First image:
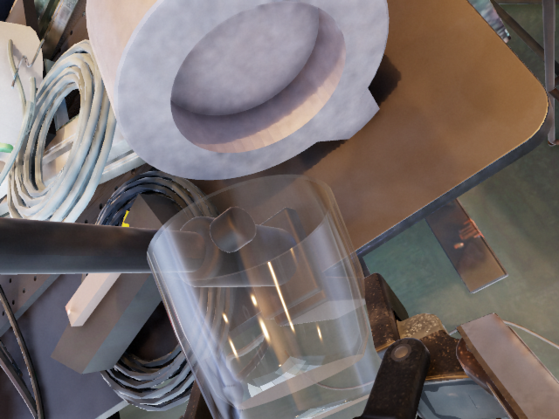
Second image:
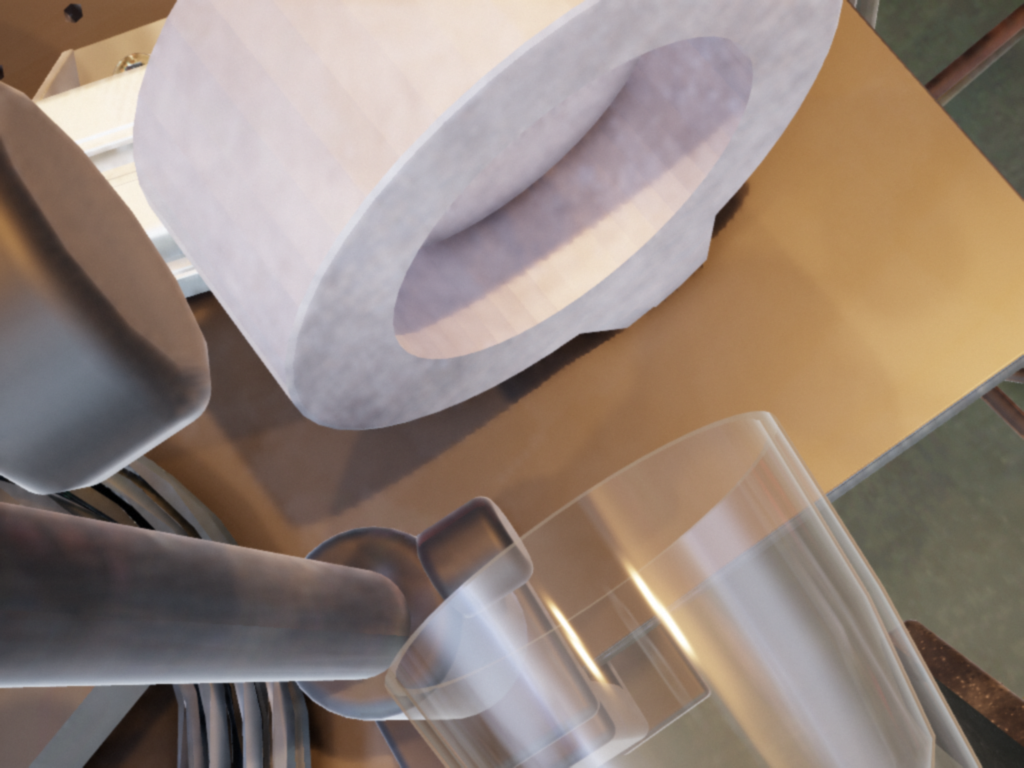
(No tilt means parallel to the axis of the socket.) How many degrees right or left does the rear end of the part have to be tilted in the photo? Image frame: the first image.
3° right.
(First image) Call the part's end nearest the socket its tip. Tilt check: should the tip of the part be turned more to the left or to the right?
left
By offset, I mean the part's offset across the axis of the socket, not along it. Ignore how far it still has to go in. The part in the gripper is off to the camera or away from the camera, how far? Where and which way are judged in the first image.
Away from the camera, 14.5 mm.
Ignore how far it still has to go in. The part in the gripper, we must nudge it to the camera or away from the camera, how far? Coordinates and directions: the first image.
To the camera, 14.5 mm.
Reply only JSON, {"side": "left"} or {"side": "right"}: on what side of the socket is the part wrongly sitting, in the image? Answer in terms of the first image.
{"side": "left"}
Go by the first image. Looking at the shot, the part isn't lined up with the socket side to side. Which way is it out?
Left
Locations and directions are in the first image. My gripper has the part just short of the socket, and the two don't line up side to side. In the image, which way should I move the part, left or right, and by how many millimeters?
Right, 33.4 mm
